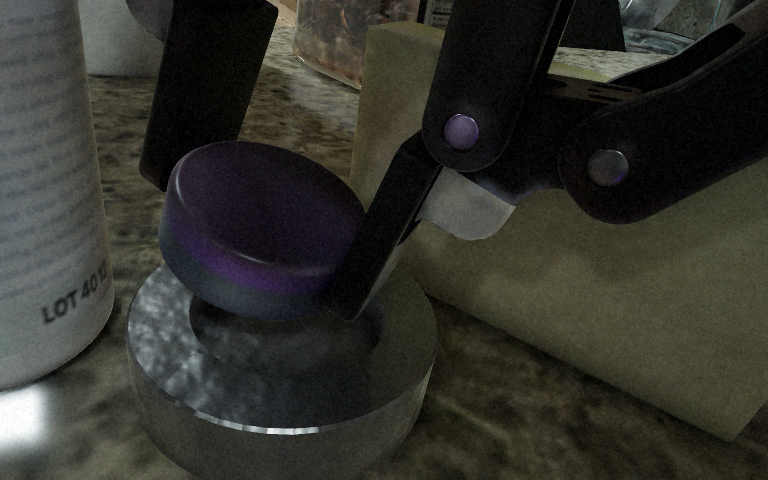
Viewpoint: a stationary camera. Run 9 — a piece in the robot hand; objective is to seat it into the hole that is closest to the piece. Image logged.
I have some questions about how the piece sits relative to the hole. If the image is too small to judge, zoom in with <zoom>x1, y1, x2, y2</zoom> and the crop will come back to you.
<zoom>30, 20, 490, 480</zoom>
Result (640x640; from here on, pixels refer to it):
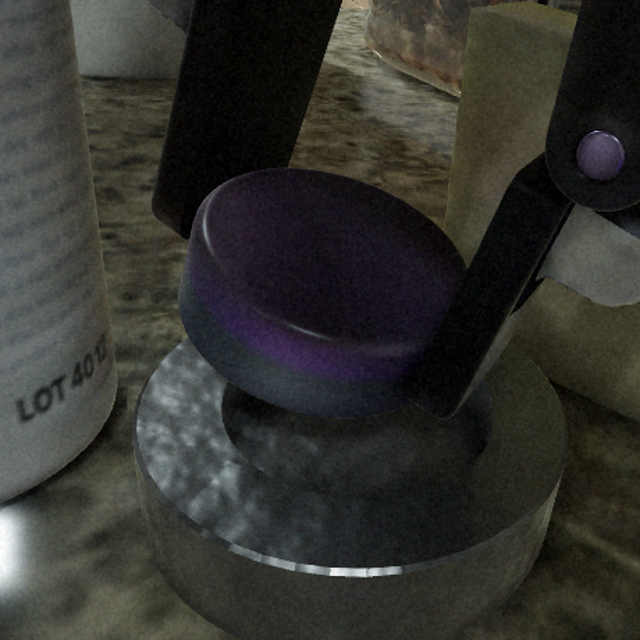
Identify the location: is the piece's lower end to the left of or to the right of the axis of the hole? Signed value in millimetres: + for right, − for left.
-7.2
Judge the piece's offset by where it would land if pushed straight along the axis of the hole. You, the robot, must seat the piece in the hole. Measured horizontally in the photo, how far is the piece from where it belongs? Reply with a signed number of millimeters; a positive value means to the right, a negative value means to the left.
-7.2 mm
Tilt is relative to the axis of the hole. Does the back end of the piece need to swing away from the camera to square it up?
Yes
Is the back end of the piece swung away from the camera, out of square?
No
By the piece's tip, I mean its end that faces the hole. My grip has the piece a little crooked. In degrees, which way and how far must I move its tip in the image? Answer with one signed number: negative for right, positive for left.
-13.0°
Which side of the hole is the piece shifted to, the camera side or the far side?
The far side, 4.1 mm.
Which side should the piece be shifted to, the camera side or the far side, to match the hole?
The camera side, 4.1 mm.
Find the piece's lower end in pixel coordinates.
[319, 316]
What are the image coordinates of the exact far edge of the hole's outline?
[364, 325]
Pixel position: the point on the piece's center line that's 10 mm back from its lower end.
[338, 266]
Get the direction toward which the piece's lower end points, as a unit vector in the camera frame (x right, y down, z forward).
[-0.39, 0.73, 0.57]
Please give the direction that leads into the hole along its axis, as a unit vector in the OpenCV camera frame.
[-0.16, 0.84, 0.51]
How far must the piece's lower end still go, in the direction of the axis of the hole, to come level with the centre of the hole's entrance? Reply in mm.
12.0 mm
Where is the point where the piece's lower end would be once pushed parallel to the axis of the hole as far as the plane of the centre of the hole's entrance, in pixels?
[317, 380]
